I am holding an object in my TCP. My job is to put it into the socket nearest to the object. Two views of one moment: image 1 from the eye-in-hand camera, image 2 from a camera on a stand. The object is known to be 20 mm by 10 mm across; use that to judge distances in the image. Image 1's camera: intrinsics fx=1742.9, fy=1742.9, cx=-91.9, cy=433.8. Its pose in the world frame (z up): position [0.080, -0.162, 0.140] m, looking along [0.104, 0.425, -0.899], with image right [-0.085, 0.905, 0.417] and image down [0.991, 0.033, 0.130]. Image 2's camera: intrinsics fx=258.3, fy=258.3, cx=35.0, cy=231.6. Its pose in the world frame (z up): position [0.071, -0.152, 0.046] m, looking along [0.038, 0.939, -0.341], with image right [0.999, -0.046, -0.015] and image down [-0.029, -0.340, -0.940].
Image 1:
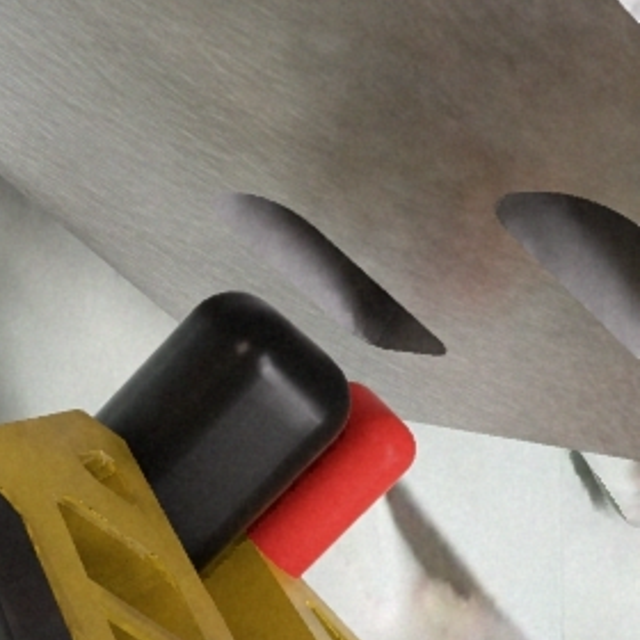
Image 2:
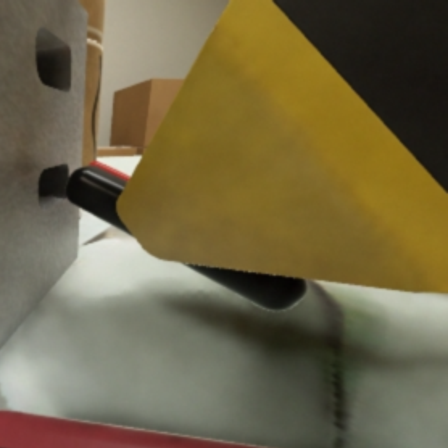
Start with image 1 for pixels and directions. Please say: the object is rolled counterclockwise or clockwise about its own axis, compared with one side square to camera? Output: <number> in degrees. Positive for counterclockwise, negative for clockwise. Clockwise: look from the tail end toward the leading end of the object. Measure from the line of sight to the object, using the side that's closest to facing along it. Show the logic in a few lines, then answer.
Across its leading end, its midline runs from [249, 286] to [410, 426]
Square to the camera, that would run from [238, 272] to [427, 446]
So it's rolled about 34° clockwise
Answer: -34

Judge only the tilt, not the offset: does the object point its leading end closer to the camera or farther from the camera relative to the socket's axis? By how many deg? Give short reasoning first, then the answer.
If it were straight, the object would be seen about 73° from end-on
It's seen about 92° from end-on
Its tail end leans 92 - 73 = 19° farther from the camera, so its leading end points closer to the camera
Answer: 19° closer

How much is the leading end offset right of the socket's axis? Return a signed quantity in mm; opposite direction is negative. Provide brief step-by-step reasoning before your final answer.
Leading end at [332, 358], socket at [324, 275]
Gap along the axis ≈ 5.4 mm
Pushed straight in, it lands at [369, 297]
Its miss has a component of 49.4 px right
Scale that way ≈ 13.54 px/mm
Offset = 49.4 / 13.54 = 3.6 mm
Answer: 3.6

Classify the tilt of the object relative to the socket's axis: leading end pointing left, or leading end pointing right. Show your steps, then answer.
Leading end at [332, 358]
10 mm back along its center line: [238, 454]
If it were straight, that would be at [263, 471]
The difference has a component of 30.1 px left
At about 13.63 px/mm, that's 30.1 / 13.63 = 2.2 mm
Its tail end leans asin(2.2 / 10) = 13° that way, so its leading end points right
Answer: Right

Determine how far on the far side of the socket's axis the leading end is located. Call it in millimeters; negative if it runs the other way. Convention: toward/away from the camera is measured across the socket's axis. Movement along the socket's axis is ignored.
-0.5

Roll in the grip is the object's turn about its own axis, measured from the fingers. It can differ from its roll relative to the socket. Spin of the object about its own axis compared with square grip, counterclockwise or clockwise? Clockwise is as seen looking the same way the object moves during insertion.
Counterclockwise

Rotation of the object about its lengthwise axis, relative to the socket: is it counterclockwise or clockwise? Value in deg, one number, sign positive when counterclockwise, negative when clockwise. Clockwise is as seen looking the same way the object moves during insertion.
-1
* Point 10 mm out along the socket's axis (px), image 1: [257, 386]
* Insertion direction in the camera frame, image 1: [0.54, -0.84, 0.13]
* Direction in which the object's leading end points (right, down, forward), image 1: [0.65, -0.72, -0.23]
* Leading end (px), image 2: [76, 176]
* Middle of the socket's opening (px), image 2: [55, 185]
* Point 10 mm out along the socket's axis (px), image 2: [89, 188]
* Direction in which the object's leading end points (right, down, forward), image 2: [-0.82, -0.50, 0.28]
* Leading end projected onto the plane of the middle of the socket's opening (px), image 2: [59, 175]
